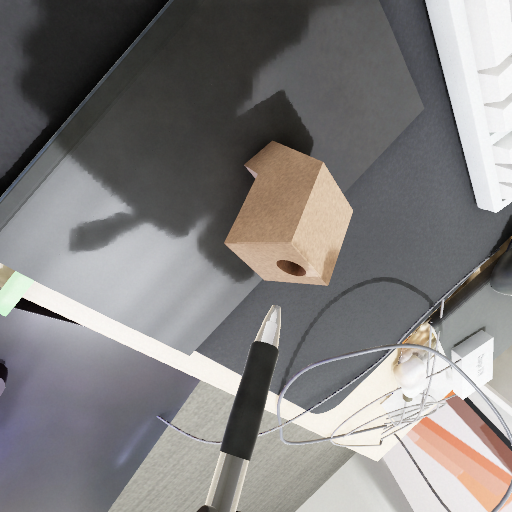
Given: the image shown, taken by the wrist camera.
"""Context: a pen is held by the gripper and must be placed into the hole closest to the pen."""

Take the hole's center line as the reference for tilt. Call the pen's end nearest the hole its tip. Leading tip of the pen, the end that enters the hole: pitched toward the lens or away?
Away
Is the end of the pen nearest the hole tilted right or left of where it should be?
left
